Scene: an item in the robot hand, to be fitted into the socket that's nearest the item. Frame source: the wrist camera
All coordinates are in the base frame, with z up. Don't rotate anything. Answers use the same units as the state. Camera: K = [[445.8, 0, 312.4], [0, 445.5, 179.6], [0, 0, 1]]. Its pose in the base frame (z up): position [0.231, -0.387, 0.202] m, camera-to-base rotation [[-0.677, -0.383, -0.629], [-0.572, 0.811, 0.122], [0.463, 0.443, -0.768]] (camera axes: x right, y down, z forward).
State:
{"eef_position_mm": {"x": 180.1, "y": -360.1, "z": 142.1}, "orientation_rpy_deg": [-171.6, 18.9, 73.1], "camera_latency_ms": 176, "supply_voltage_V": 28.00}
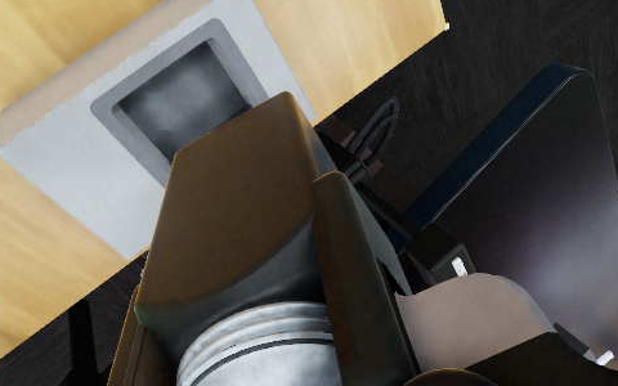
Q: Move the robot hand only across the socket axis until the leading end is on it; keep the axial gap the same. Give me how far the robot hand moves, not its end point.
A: {"x": 4.3, "y": 3.6, "z": 0.0}
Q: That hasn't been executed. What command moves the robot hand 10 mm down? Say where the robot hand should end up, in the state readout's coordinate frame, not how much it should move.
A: {"x": 180.1, "y": -360.1, "z": 132.1}
